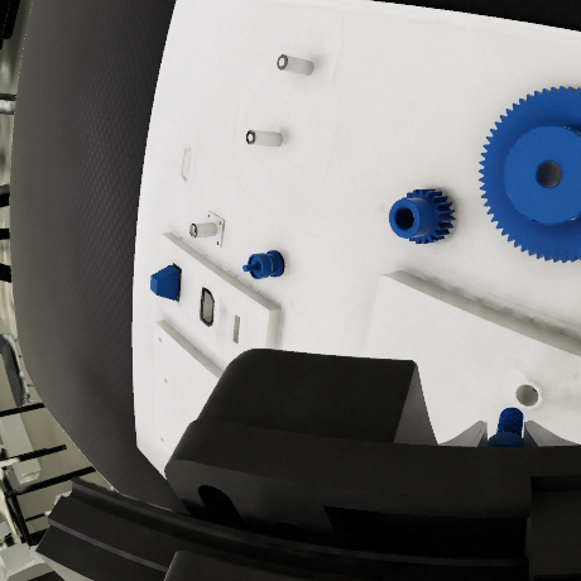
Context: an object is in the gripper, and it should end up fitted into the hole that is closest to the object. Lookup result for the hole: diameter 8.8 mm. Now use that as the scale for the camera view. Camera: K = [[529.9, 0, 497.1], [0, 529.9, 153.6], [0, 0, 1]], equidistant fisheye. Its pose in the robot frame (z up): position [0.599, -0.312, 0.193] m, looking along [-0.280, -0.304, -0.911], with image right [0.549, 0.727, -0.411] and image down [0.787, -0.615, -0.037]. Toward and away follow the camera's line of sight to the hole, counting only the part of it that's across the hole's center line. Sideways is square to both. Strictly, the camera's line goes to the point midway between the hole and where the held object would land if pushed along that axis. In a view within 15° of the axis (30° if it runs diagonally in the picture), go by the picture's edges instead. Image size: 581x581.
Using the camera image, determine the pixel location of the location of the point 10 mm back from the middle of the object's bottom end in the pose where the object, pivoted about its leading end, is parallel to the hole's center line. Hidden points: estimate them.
(499, 428)
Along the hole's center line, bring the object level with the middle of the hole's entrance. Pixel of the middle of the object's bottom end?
(531, 396)
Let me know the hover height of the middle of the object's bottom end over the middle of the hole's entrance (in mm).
19
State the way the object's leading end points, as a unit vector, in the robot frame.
[-0.25, -0.21, -0.95]
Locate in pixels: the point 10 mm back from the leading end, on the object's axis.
(509, 431)
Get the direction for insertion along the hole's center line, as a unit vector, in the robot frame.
[0.00, 0.00, -1.00]
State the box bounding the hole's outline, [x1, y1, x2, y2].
[515, 384, 538, 406]
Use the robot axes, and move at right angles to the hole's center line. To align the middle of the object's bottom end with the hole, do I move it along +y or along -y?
-y
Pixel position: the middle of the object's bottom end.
(511, 416)
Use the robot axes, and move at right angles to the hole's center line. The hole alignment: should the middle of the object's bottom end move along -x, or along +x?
-x
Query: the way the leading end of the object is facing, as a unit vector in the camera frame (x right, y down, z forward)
[0.10, -0.03, 0.99]
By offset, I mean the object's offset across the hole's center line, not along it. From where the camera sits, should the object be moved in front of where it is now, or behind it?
behind
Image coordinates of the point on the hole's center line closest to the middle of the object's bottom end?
(506, 415)
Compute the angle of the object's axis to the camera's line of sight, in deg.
30
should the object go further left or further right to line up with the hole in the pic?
further left
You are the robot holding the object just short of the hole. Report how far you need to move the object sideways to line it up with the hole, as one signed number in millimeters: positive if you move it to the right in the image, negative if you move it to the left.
-1 mm
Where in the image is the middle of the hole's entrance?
(527, 395)
